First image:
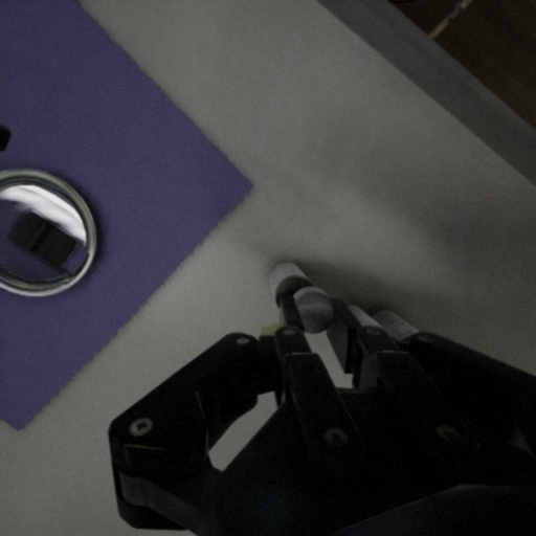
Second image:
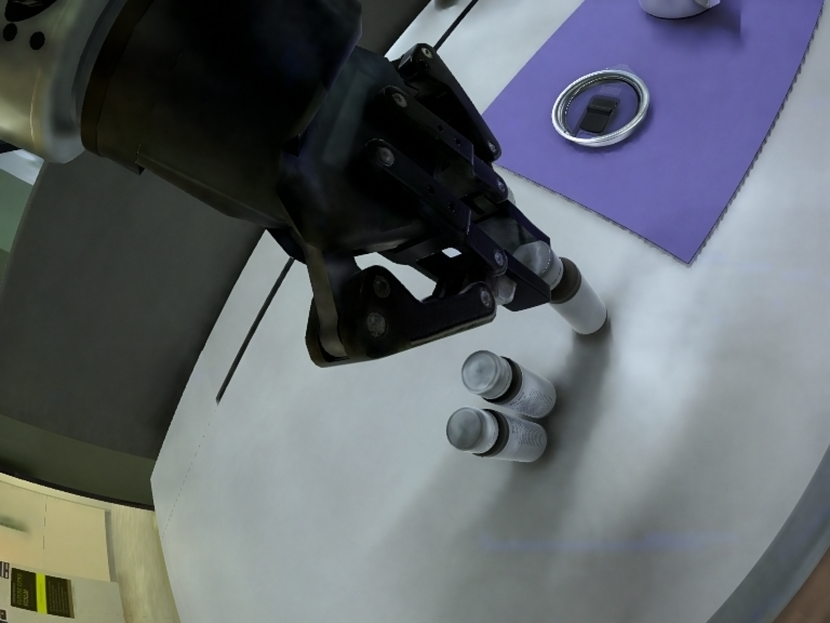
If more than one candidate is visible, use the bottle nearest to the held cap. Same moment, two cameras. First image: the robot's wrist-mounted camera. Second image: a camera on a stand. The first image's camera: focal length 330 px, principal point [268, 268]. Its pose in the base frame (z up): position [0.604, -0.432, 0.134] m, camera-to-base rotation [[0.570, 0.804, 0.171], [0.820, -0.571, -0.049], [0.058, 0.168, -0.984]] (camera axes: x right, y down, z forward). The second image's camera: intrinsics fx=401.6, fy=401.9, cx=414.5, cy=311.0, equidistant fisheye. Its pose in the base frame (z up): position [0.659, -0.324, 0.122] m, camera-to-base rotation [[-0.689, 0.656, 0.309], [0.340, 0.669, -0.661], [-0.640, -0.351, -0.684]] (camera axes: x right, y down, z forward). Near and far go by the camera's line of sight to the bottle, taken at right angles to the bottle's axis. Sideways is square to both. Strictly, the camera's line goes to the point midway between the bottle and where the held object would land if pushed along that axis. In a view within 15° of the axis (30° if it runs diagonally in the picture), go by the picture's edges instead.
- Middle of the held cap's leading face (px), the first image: [309, 306]
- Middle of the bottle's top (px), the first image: [299, 301]
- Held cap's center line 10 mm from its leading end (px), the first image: [313, 311]
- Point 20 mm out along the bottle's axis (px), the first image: [305, 312]
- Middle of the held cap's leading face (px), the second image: [542, 273]
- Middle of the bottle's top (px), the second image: [548, 270]
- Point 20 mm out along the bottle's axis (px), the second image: [531, 250]
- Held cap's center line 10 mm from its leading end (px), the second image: [533, 263]
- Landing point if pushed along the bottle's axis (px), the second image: [547, 279]
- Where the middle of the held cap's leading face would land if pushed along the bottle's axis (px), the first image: [307, 302]
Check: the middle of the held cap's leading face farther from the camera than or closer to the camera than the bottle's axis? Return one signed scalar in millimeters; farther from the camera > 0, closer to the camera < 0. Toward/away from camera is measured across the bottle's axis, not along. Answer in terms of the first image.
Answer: 2.9
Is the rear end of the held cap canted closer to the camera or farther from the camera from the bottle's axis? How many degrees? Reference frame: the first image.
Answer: Closer, 0.5°
